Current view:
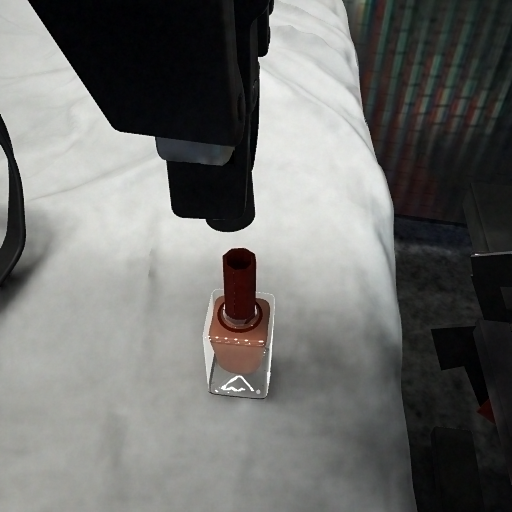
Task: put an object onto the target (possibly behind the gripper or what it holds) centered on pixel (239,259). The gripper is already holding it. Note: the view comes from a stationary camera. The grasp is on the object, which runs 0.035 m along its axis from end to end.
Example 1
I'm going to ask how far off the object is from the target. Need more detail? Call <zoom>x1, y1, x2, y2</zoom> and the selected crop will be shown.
<zoom>170, 180, 290, 300</zoom>
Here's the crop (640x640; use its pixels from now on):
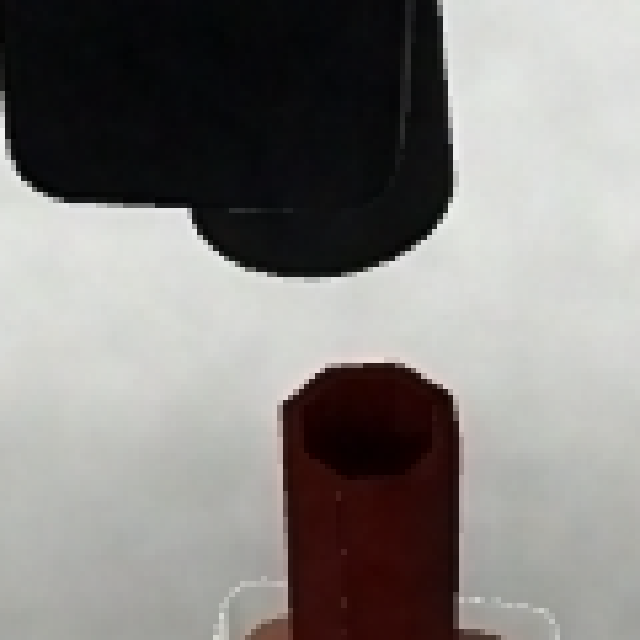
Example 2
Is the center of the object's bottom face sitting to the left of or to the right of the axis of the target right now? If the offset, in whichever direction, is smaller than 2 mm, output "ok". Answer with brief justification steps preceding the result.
Leading end at (322, 190), target at (369, 426)
Gap along the axis ≈ 19.3 mm
Pushed straight on, it lands at (328, 402)
Its miss has a component of 41.2 px to the left
Scale that way ≈ 14.83 px/mm
Offset = 41.2 / 14.83 = 2.8 mm
=> Left
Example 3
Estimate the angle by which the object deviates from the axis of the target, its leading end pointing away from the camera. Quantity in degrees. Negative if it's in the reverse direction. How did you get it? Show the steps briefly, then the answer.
Leading end at (322, 190)
10 mm back along its center line: (305, 65)
If it were straight, that would be at (318, 66)
The difference has a component of 1.8 px further from the camera
At about 10.7 px/mm, that's 1.8 / 10.7 = 0.2 mm
Its top leans asin(0.2 / 10) = 1° that way, so its leading end points nearer to the camera
=> -1
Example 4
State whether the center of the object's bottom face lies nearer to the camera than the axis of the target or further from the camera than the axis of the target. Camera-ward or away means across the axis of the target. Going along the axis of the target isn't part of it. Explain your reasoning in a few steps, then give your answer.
Leading end at (322, 190), target at (369, 426)
Gap along the axis ≈ 19.3 mm
Pushed straight on, it lands at (328, 402)
Its miss has a component of 24.7 px further from the camera
Scale that way ≈ 10.8 px/mm
Offset = 24.7 / 10.8 = 2.3 mm
=> Further
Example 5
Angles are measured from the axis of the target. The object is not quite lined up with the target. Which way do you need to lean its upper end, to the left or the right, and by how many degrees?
To the right, 5°
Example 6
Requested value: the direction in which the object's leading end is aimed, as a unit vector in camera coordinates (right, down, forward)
[0.06, 0.70, 0.72]
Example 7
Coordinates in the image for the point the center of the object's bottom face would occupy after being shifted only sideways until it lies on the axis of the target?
(367, 214)
